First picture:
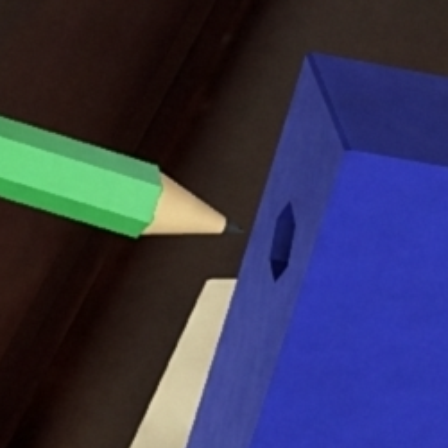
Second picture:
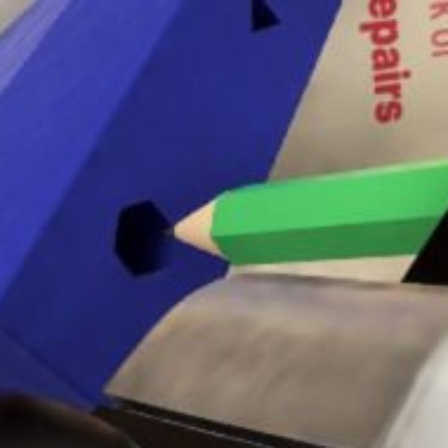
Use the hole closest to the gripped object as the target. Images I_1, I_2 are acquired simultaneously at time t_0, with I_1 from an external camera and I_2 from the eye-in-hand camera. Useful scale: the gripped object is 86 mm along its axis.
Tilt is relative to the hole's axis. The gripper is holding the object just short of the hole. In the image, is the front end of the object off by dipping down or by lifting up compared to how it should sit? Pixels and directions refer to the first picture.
down
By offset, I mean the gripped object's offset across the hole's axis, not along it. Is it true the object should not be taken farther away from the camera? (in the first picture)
No
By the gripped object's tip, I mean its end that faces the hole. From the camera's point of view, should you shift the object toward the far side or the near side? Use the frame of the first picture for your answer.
The far side
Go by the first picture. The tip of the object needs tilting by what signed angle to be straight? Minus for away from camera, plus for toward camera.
+6°
